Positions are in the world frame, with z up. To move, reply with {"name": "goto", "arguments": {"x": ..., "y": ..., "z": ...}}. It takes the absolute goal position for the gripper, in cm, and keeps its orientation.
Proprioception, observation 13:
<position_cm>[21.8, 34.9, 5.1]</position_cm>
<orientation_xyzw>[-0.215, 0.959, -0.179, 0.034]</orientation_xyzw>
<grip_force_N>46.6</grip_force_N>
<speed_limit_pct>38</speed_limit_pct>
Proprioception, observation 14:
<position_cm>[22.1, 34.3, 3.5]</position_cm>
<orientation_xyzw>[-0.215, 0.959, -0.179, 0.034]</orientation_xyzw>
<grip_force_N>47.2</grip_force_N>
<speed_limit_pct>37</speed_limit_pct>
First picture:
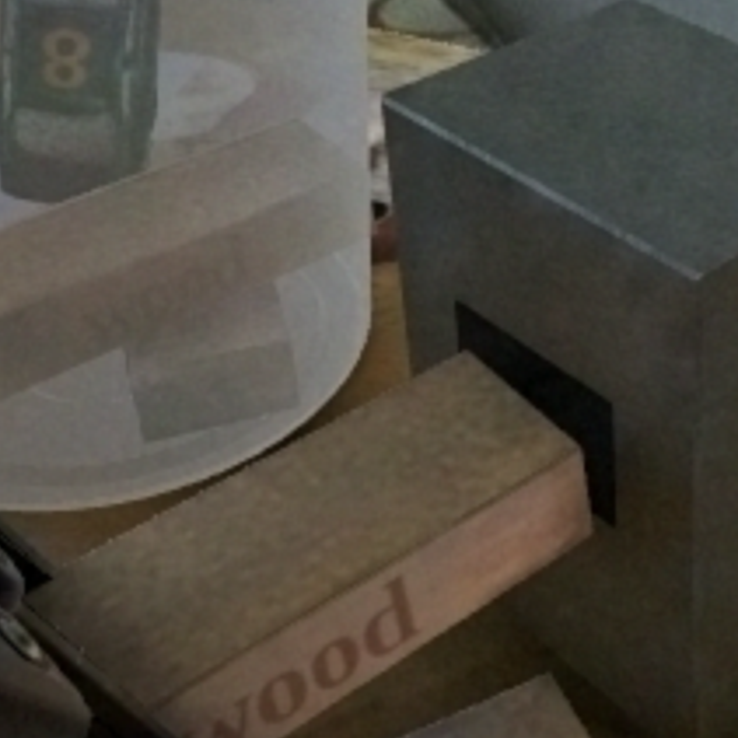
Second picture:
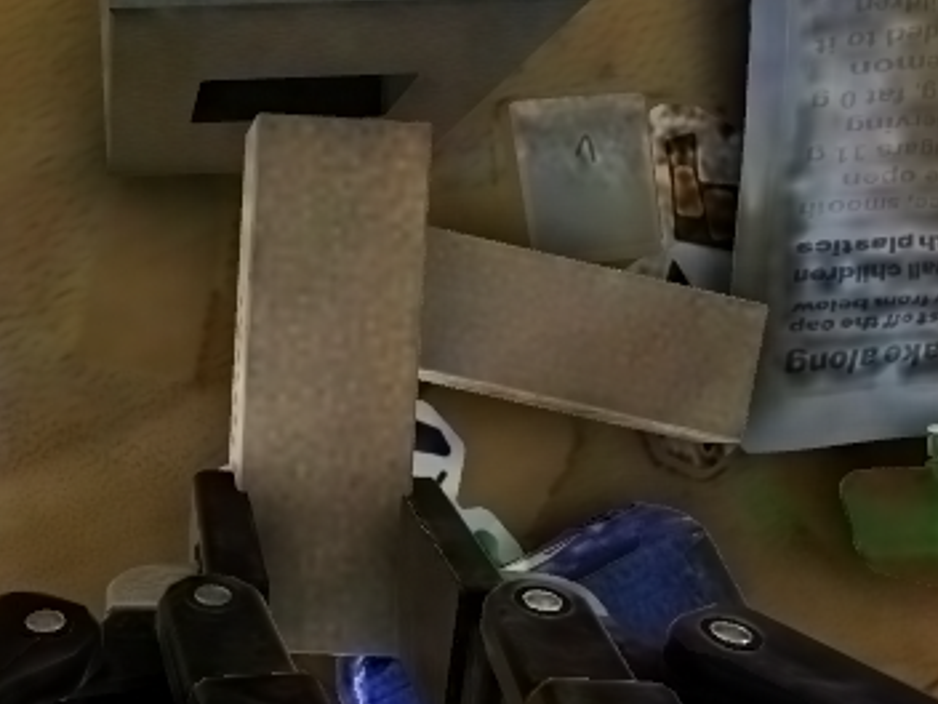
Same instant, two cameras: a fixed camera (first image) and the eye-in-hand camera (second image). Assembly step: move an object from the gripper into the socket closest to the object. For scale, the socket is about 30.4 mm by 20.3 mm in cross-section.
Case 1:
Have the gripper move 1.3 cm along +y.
{"name": "goto", "arguments": {"x": 22.1, "y": 35.6, "z": 3.5}}
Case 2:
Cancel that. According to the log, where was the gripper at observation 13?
[21.8, 34.9, 5.1]
